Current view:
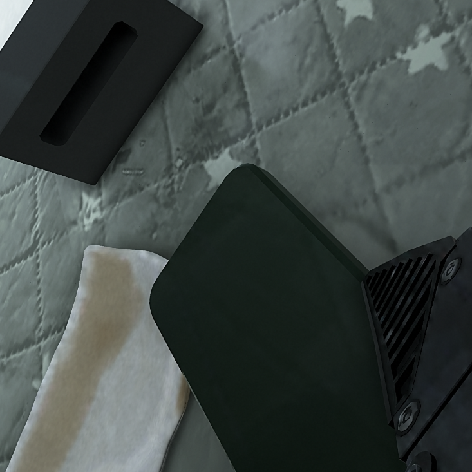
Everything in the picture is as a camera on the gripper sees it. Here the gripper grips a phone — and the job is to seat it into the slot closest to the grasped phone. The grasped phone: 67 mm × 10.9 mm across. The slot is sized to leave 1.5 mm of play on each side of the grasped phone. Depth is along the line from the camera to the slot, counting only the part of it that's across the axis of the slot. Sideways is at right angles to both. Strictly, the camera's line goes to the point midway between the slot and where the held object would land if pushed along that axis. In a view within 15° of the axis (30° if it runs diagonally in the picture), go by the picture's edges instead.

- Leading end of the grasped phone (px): (199, 229)
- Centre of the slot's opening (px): (89, 85)
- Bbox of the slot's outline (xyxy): [37, 18, 140, 148]
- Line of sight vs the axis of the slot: 33.2 degrees
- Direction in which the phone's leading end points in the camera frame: [-0.55, -0.45, 0.70]
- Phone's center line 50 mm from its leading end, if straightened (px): (277, 319)
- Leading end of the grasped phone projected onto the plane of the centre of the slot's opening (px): (82, 95)
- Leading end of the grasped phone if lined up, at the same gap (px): (209, 215)
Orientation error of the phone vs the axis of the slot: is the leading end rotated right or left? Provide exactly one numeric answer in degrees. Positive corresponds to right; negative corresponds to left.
3.1
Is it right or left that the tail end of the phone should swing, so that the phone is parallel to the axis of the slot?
Right
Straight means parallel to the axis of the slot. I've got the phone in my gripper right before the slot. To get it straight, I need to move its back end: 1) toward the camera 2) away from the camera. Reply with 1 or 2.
2
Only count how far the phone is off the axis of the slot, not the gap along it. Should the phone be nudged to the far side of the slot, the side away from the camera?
No
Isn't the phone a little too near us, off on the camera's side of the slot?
No
